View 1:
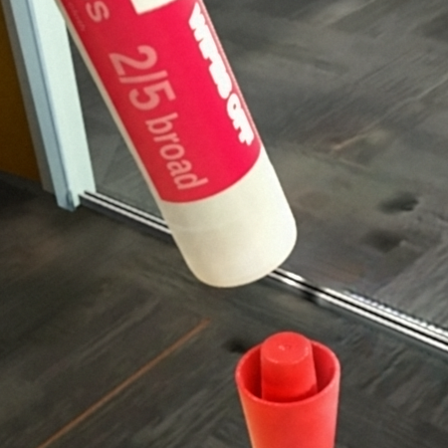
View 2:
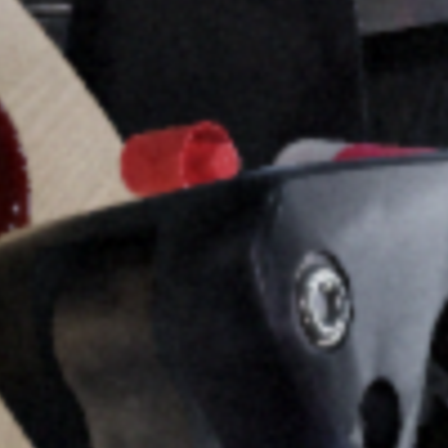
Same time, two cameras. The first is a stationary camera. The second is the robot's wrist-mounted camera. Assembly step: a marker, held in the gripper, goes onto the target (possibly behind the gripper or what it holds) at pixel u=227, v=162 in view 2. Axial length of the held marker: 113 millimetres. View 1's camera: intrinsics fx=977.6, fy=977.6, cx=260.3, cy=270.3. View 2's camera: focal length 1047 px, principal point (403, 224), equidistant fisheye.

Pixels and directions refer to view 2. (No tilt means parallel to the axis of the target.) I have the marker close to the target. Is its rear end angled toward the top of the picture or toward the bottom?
Bottom
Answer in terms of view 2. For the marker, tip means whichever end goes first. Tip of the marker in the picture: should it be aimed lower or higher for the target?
lower
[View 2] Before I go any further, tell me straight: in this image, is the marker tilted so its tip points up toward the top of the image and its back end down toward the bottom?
Yes
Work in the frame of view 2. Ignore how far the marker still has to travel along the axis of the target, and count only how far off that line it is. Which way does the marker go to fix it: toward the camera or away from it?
Away from the camera, 6.2 mm.
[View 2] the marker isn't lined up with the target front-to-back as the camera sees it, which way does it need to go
back, away from the camera
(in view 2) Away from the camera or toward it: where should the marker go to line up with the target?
Away from it
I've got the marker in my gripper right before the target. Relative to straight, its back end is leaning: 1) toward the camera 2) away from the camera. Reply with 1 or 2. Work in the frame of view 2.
1
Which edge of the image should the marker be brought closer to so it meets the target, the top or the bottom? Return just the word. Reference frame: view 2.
top
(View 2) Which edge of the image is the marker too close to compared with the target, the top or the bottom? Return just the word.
bottom
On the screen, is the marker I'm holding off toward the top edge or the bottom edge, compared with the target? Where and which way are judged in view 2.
bottom
